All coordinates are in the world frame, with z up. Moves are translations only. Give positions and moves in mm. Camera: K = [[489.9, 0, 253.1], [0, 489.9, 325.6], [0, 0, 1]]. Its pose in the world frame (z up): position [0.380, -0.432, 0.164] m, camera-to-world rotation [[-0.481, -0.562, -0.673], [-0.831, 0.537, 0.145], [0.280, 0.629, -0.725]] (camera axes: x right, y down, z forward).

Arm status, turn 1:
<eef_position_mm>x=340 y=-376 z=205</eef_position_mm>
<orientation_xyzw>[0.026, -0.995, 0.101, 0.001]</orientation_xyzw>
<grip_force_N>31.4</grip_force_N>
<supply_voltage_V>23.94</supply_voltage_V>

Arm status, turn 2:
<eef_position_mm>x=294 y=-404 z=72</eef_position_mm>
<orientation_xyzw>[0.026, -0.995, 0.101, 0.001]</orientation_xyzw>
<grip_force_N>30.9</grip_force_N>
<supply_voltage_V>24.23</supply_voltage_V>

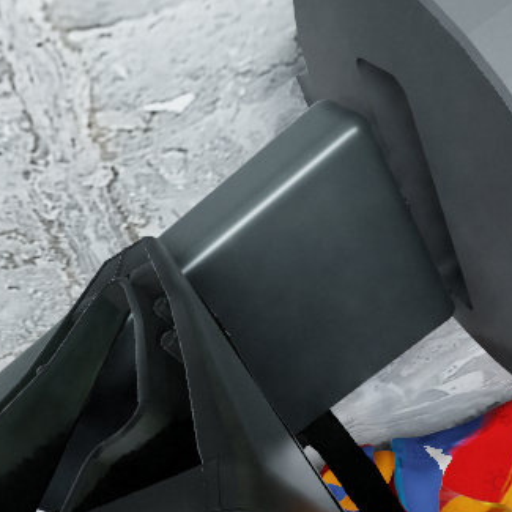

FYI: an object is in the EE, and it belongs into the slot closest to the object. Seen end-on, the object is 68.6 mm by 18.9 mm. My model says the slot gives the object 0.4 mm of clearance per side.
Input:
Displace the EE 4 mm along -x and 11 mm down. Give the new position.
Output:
x=290 y=-404 z=61

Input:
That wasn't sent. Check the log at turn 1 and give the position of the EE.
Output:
x=340 y=-376 z=205
